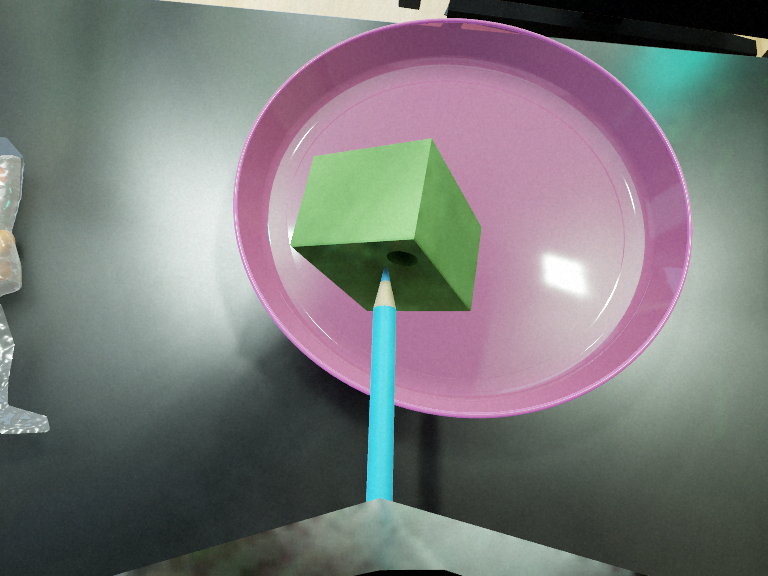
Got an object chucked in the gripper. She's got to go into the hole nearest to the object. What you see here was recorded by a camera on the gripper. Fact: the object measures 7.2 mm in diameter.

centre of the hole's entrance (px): (402, 258)
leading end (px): (385, 267)
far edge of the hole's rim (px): (400, 265)
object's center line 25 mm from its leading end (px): (383, 341)
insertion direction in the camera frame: [0.18, -0.91, 0.38]
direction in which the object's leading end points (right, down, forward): [0.03, -0.92, 0.40]
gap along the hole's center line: 2.1 mm
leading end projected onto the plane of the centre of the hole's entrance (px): (387, 262)
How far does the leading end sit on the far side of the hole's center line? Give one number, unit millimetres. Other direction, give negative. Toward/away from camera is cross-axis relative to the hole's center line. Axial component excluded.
+4.6
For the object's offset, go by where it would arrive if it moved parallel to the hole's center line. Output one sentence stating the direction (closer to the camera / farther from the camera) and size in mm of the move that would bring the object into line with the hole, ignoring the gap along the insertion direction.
Move it 4.6 mm closer to the camera.
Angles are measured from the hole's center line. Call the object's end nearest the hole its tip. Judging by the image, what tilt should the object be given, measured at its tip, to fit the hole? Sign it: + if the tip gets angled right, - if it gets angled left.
9°
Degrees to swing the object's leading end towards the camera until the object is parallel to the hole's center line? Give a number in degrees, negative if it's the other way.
+1
